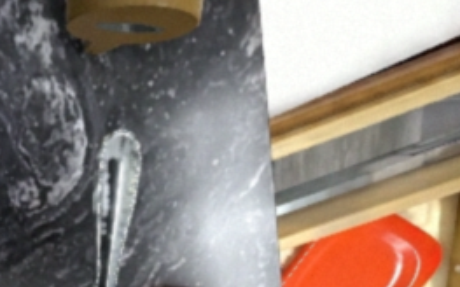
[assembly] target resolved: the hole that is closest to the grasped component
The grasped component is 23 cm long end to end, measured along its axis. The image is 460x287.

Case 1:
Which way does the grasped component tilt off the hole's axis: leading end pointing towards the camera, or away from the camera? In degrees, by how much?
away, 4 degrees
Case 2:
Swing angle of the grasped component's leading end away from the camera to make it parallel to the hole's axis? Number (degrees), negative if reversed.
-4
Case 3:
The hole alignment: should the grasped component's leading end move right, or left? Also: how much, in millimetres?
left, 0.4 mm
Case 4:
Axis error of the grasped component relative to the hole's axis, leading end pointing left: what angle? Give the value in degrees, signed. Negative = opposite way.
-1
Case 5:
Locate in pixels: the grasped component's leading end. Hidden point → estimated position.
(122, 128)
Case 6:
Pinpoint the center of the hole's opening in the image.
(130, 28)
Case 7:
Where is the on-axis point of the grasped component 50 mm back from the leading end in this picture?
(109, 249)
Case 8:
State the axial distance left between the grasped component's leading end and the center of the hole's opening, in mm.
32.5 mm
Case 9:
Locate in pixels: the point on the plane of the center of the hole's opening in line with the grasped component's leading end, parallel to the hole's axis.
(131, 30)
